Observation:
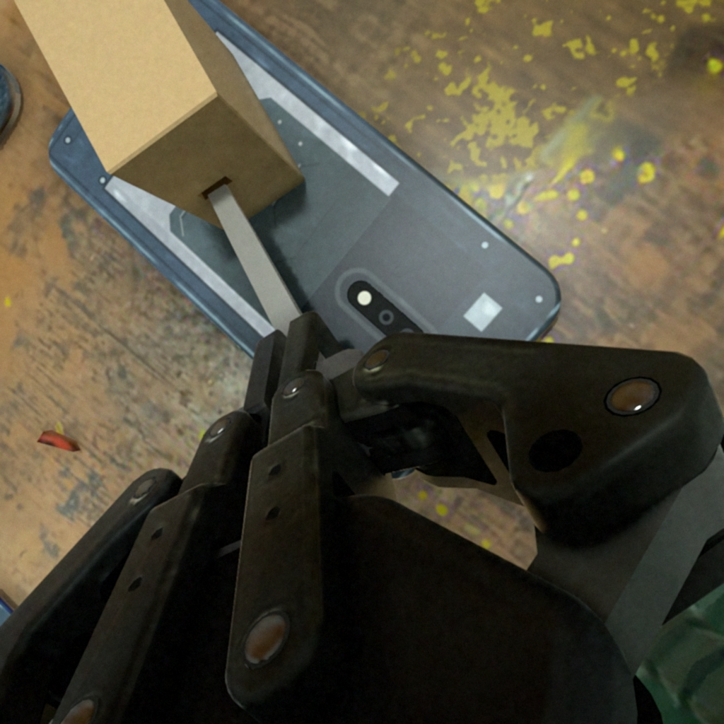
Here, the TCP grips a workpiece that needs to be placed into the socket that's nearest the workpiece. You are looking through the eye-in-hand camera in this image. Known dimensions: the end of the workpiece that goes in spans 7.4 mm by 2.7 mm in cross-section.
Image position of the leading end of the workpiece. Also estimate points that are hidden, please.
(217, 190)

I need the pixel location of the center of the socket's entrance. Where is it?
(215, 188)

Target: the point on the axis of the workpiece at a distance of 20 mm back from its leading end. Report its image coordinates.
(252, 254)

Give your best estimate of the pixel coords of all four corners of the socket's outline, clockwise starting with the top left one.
(197, 195), (225, 175), (232, 181), (205, 200)

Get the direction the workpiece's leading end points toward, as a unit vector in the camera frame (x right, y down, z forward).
[-0.48, -0.88, 0.05]

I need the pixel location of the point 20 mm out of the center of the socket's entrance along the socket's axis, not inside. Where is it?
(250, 250)

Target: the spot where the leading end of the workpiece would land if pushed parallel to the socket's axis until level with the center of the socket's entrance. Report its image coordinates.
(216, 188)

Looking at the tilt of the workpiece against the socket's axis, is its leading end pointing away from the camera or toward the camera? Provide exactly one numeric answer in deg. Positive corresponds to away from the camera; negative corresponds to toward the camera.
-3

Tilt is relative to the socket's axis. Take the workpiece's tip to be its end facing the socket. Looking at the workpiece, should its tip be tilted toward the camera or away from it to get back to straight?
away

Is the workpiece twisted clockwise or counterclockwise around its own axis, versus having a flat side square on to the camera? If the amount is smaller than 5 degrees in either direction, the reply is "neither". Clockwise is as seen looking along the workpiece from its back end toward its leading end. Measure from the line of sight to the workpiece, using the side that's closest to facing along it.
counterclockwise

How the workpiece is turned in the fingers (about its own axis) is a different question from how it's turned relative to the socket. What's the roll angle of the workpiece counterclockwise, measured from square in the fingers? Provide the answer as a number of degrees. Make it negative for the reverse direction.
-3
